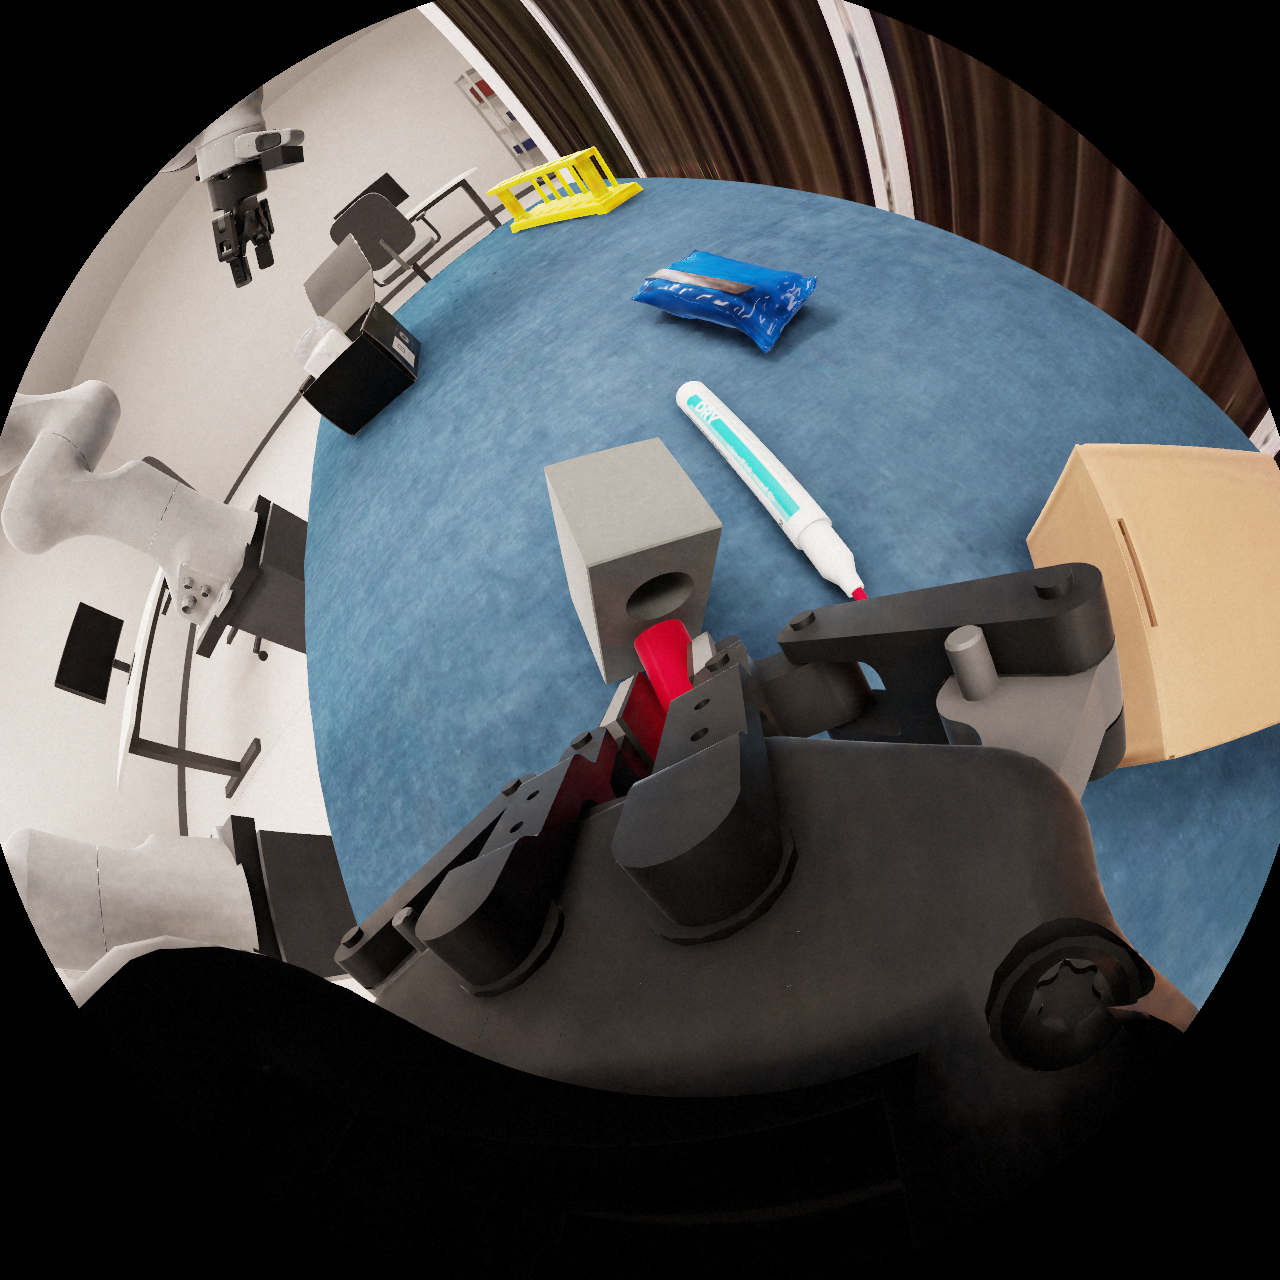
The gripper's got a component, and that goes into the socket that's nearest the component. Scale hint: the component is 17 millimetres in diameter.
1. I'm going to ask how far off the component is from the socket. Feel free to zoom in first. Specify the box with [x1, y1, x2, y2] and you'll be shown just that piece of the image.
[540, 530, 760, 750]
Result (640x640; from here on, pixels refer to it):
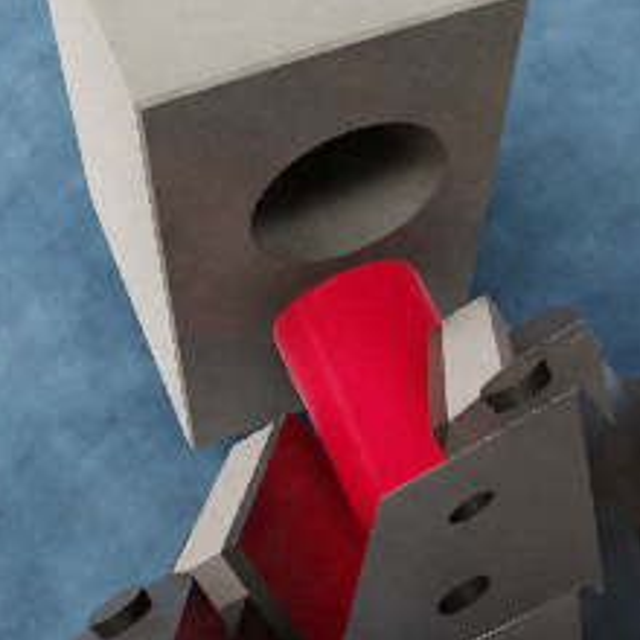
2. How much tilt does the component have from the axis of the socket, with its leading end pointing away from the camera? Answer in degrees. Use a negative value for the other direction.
-6
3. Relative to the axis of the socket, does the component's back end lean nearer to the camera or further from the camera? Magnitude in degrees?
6° further
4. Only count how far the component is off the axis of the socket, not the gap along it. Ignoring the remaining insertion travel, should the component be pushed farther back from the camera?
No.
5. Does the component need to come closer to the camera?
Yes.
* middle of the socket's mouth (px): (350, 195)
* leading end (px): (344, 303)
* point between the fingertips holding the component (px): (414, 472)
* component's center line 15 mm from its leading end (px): (403, 423)
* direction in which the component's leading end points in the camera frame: [-0.40, -0.84, 0.36]
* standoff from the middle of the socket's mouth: 3 mm
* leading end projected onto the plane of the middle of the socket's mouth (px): (333, 280)
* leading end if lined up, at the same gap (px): (362, 219)
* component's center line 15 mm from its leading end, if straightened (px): (401, 419)
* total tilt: 6°
